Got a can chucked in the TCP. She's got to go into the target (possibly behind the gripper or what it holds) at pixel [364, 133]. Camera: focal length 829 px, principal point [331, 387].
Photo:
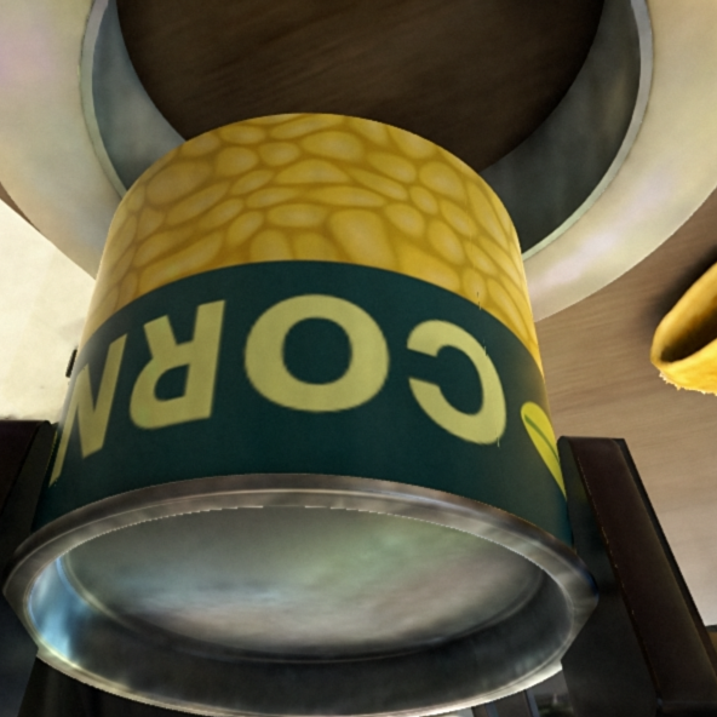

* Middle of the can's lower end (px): [313, 288]
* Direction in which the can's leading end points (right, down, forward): [0.01, -0.79, 0.61]
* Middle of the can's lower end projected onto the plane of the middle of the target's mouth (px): [314, 229]
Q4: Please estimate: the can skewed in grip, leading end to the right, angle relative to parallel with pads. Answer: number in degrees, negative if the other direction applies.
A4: 0
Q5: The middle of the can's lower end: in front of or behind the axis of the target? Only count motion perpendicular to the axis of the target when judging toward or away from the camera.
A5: Behind
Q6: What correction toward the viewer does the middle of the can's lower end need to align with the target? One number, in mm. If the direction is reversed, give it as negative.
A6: 19.4
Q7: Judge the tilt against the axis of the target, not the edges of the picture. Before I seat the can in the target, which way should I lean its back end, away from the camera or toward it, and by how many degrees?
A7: Away from the camera, by 5 degrees.
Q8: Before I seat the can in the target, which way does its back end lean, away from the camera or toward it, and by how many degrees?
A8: Toward the camera, by 5 degrees.
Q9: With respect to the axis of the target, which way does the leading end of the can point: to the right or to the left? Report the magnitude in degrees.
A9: Right, 1 deg
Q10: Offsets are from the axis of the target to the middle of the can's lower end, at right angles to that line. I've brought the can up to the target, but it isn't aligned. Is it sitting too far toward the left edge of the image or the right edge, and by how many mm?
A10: The left edge, 7.9 mm
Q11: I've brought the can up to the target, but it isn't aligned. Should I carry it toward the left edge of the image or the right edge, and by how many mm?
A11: The right edge, 7.9 mm
